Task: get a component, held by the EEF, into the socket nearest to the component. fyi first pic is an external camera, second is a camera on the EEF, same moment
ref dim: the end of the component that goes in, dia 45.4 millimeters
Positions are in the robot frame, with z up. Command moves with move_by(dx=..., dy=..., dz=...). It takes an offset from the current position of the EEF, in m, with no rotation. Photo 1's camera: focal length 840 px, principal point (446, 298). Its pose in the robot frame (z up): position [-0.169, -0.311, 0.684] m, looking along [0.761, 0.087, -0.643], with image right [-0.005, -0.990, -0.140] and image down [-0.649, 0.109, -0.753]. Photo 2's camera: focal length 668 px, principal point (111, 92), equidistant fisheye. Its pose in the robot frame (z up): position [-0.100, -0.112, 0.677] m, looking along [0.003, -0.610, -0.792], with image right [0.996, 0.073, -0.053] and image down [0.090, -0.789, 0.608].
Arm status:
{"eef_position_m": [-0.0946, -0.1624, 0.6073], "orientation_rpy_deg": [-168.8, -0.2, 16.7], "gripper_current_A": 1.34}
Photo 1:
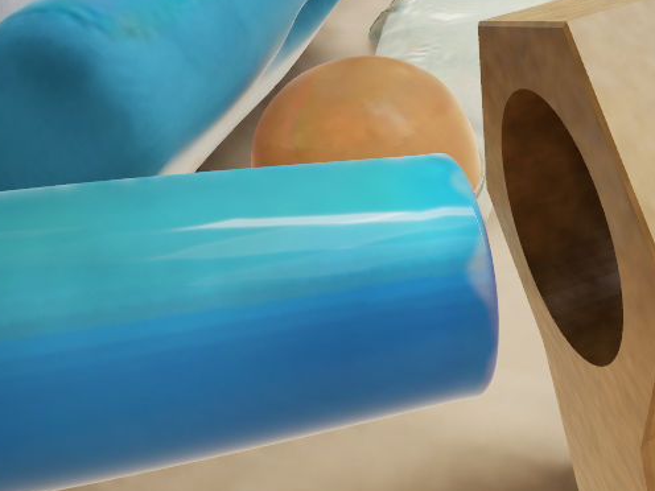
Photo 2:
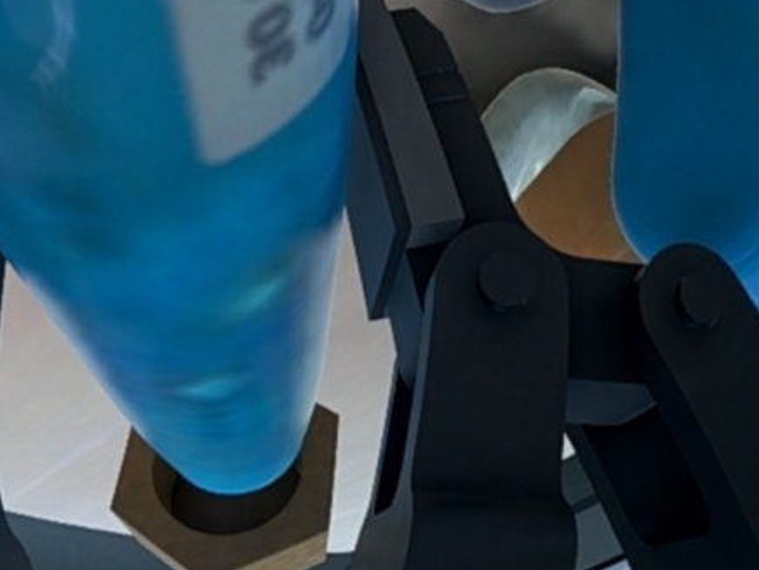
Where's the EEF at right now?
[-0.0946, -0.1624, 0.6073]
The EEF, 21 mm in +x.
move_by(dx=0.0210, dy=0.0000, dz=0.0000)
